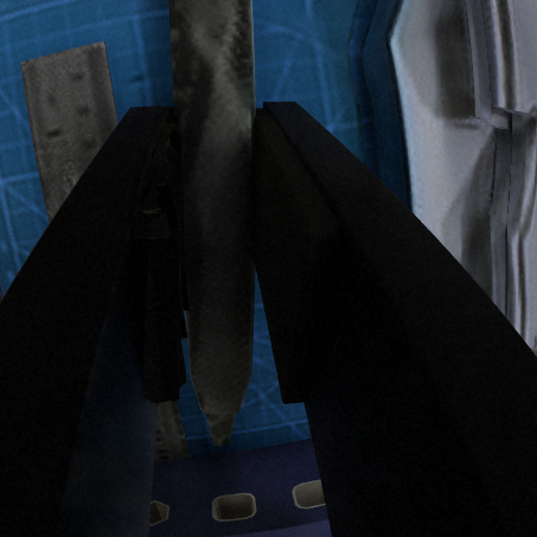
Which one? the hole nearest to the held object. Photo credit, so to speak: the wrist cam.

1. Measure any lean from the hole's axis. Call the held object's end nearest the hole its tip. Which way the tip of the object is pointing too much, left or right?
It points too much to the left.
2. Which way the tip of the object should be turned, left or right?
It should be turned to the right.
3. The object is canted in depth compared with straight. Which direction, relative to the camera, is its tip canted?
Away from the camera
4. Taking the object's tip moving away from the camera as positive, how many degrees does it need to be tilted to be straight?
-9°
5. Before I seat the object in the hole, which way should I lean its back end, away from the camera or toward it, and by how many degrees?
Away from the camera, by 9 degrees.
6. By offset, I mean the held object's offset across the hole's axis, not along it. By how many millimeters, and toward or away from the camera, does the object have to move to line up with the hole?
1.9 mm away from the camera.
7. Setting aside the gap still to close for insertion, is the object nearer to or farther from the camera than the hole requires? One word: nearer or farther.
nearer
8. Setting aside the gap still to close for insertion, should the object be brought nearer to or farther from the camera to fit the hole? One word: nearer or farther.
farther
